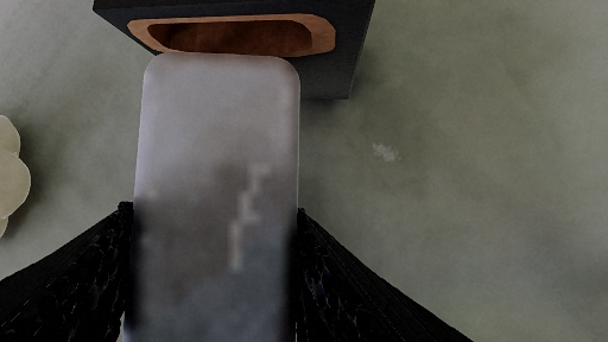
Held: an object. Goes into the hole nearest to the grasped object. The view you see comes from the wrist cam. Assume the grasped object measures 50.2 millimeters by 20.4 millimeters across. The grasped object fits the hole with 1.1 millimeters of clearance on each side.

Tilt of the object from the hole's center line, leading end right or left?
left
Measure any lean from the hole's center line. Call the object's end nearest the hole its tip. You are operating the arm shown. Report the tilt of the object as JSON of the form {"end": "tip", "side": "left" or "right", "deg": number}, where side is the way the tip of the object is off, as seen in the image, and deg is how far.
{"end": "tip", "side": "left", "deg": 5}
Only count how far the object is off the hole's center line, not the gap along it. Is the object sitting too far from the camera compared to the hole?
Yes
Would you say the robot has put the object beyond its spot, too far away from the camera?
Yes
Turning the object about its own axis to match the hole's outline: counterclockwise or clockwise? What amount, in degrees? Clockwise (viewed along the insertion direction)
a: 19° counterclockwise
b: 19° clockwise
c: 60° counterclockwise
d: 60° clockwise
a
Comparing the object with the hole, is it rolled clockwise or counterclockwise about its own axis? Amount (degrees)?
19° clockwise
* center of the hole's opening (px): (227, 39)
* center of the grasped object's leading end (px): (223, 57)
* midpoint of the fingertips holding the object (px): (215, 221)
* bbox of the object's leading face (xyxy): [160, 47, 286, 66]
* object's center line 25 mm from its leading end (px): (219, 131)
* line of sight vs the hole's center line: 67°
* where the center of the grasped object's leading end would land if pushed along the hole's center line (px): (225, 45)
